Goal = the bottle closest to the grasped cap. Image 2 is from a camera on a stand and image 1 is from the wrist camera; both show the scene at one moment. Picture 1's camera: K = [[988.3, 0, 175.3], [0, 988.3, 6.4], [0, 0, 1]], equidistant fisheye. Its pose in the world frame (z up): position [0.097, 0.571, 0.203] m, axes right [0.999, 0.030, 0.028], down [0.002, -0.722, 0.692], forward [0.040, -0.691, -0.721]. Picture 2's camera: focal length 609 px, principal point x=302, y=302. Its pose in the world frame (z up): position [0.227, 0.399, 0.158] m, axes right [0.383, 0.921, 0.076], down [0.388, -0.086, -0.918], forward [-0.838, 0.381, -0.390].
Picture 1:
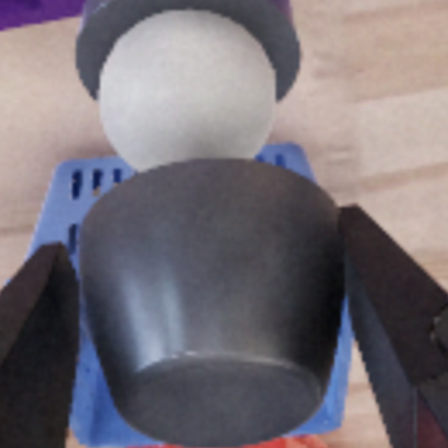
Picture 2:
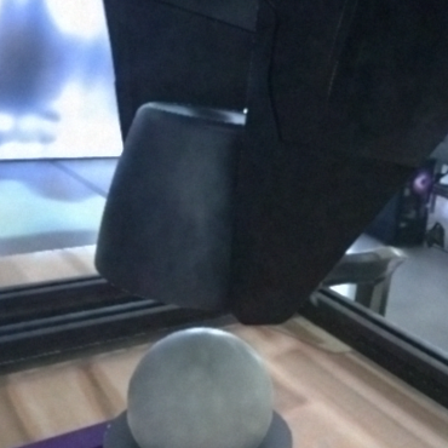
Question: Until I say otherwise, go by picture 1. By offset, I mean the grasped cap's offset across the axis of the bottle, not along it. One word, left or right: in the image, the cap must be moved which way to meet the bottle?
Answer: left

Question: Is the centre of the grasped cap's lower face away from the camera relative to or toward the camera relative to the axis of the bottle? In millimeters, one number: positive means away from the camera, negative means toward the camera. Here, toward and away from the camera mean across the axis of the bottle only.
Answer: 0

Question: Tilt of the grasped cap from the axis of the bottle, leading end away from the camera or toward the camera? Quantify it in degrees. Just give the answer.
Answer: Away, 5°

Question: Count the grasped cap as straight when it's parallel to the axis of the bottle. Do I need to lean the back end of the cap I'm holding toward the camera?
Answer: No.

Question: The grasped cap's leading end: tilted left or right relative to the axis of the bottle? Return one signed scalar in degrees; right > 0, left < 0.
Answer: 0

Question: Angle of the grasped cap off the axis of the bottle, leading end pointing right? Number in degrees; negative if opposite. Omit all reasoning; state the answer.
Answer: 0
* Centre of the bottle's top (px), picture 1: x=190, y=167
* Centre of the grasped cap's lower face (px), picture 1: x=211, y=245
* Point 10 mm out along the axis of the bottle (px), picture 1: x=192, y=214
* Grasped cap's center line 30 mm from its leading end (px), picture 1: x=221, y=402
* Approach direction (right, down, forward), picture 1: [-0.03, -0.69, 0.72]
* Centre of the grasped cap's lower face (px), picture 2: x=208, y=269
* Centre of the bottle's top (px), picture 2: x=202, y=335
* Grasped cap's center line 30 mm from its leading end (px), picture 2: x=224, y=121
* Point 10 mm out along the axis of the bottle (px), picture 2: x=202, y=294
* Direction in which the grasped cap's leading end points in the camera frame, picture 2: [-0.16, 0.92, 0.35]
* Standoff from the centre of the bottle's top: 17 mm
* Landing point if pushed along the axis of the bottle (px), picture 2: x=207, y=341
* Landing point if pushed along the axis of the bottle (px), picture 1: x=207, y=166
